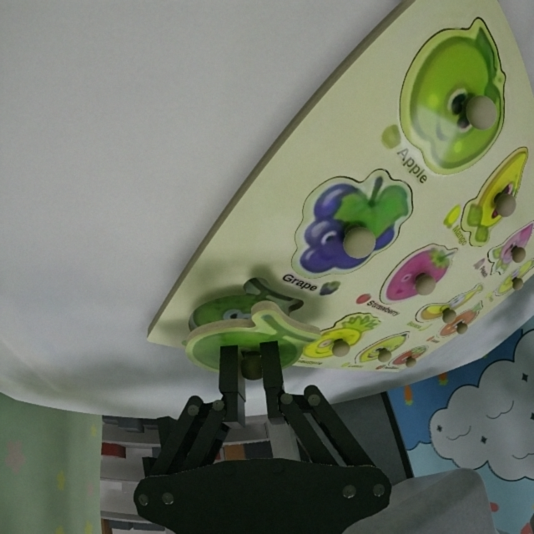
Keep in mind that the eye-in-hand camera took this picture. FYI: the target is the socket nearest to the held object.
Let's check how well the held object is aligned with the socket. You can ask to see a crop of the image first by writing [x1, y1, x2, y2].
[130, 200, 400, 470]
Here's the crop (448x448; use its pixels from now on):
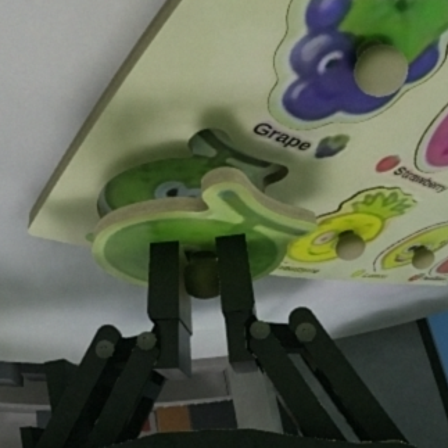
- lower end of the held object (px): [201, 237]
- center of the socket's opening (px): [192, 198]
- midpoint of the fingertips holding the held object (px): [202, 249]
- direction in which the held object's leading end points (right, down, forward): [-0.08, -0.73, 0.68]
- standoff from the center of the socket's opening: 0.0199 m
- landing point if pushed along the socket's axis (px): [192, 176]
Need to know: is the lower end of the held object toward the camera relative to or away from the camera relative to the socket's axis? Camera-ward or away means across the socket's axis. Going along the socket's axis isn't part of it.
toward
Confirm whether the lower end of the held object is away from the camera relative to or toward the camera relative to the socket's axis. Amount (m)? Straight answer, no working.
0.0118 m toward
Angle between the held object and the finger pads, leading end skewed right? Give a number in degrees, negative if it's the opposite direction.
0
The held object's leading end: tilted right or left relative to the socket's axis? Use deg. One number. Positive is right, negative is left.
5
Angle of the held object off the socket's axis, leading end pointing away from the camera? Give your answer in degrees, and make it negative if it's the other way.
1
